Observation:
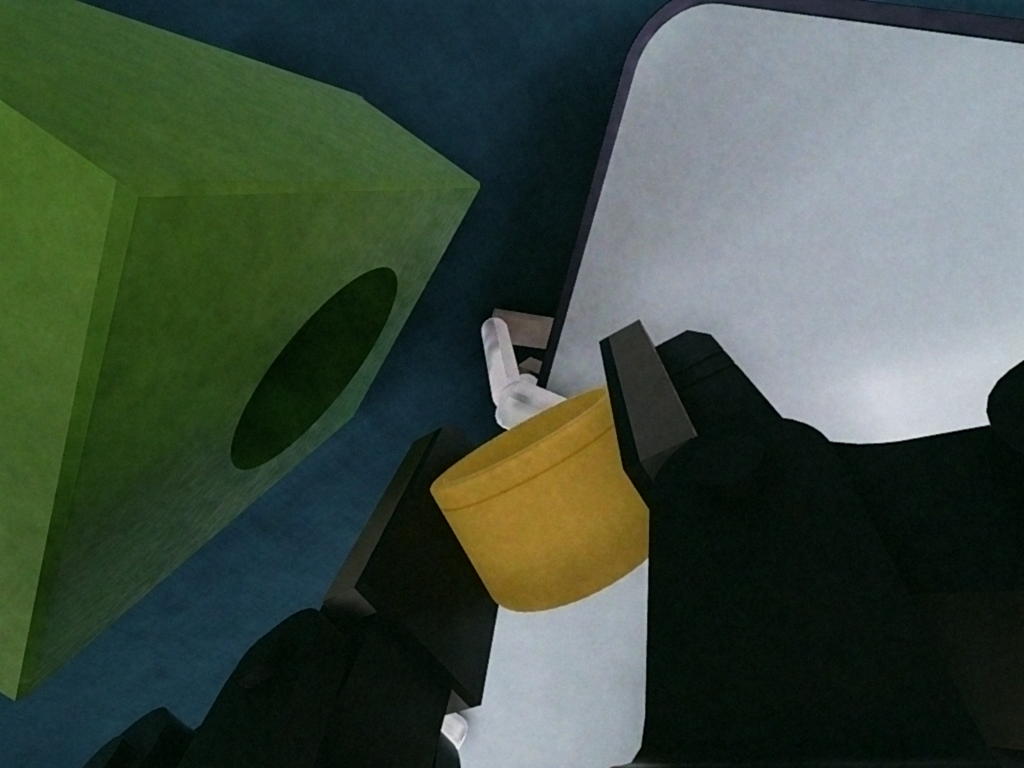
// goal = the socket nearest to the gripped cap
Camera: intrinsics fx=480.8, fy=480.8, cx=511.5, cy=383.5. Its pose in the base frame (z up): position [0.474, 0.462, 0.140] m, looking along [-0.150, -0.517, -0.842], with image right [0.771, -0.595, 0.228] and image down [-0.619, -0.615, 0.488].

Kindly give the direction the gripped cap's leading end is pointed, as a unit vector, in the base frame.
[0.17, 0.84, -0.52]
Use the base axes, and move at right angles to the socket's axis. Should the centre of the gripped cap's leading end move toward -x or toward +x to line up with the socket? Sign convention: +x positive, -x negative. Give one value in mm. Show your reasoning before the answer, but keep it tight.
Move toward the bottom of the picture ≈ 8.4 mm, along [-0.92, -0.10, 0.38]
Move away from the viewer ≈ 0.7 mm, along [-0.28, -0.50, -0.82]
x: 8.4 × -0.92 + 0.7 × -0.28 = -7.9 mm
Final answer: -7.9
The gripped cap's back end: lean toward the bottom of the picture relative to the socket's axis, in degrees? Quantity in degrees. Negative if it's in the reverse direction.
26
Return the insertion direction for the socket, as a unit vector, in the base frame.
[-0.27, 0.86, -0.43]
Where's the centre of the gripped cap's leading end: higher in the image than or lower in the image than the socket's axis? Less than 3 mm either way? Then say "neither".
Higher
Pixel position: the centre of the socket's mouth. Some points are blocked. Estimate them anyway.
[325, 368]
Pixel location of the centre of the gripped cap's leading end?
[524, 432]
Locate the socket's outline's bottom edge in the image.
[249, 469]
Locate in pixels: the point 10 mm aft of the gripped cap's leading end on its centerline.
[557, 493]
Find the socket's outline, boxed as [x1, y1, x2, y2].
[230, 267, 397, 469]
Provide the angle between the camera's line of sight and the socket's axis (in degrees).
74
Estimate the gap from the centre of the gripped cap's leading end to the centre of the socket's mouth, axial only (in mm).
28.3
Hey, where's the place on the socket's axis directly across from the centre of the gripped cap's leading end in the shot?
[490, 481]
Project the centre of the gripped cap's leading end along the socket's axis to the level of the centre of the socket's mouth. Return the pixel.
[360, 319]
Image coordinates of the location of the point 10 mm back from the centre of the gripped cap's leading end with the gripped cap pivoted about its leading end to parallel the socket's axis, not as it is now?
[580, 471]
